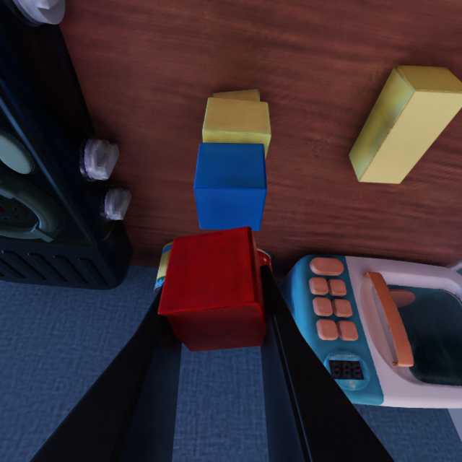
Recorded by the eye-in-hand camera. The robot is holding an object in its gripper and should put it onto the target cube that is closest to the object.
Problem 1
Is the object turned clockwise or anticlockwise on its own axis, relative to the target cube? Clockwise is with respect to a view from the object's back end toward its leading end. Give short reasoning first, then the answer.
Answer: Across its leading end, its midline runs from [185, 262] to [257, 251]
Matched to the target cube, that would run from [183, 257] to [257, 257]
So it's rolled about 13° anticlockwise
So: Anticlockwise
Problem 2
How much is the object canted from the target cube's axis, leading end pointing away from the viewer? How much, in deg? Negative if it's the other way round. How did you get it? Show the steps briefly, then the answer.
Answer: If it were straight, the object would be seen about 61° from end-on
It's seen about 51° from end-on
Its back end leans 61 - 51 = 10° toward the viewer, so its leading end points away from the viewer
So: 10
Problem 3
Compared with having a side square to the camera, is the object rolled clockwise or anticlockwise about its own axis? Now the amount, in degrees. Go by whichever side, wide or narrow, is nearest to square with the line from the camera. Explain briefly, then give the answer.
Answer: Across its leading end, its midline runs from [185, 262] to [257, 251]
Square to the camera, that would run from [183, 256] to [257, 258]
So it's rolled about 16° anticlockwise
So: Anticlockwise, 16 degrees
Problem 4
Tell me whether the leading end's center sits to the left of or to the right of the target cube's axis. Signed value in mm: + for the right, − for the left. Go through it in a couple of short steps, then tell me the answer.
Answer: Leading end at [220, 257], target cube at [230, 211]
Gap along the axis ≈ 20.7 mm
Pushed straight on, it lands at [223, 216]
Its miss has a component of 6.2 px to the left
Scale that way ≈ 2.29 px/mm
Offset = 6.2 / 2.29 = 2.7 mm
So: -2.7
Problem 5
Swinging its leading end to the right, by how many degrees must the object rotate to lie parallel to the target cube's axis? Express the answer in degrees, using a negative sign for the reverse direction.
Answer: 2
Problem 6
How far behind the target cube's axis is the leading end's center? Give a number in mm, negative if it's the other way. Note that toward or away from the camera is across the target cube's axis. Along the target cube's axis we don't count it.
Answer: 3.2
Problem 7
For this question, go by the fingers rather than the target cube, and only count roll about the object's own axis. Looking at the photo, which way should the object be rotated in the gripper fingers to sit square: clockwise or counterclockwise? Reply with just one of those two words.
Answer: clockwise
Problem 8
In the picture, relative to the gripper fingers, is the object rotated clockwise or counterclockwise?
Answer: It's rotated counterclockwise.
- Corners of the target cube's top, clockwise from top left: [192, 186], [268, 189], [260, 232], [199, 230]
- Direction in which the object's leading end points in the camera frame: [0.00, -0.71, 0.71]
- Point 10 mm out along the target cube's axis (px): [229, 230]
